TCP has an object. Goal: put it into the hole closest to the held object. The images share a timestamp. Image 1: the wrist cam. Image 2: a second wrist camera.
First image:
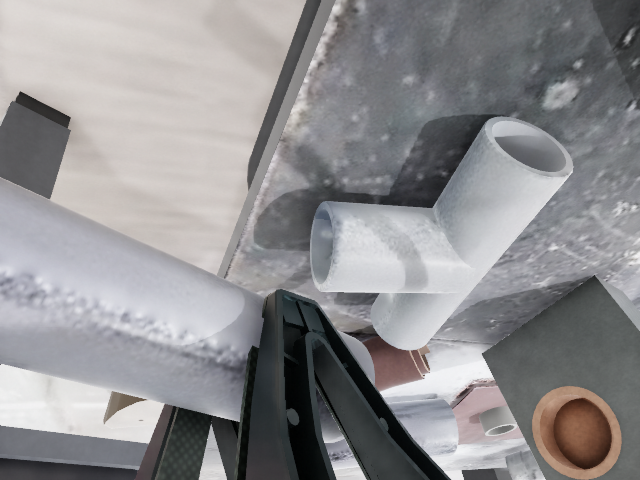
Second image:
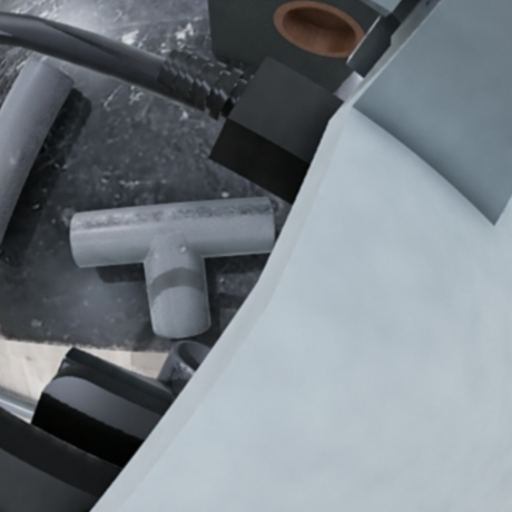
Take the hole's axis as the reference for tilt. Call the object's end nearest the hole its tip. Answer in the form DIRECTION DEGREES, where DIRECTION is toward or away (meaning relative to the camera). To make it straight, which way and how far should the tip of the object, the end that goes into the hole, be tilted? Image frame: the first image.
toward 5
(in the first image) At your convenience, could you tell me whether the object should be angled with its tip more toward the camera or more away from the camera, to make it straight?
Toward
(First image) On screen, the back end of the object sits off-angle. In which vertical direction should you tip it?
Down
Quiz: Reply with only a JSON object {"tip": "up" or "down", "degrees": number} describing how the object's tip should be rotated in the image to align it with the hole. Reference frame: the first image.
{"tip": "up", "degrees": 6}
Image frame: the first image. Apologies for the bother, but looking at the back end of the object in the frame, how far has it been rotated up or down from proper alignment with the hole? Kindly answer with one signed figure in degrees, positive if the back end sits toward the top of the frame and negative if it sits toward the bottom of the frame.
+6°
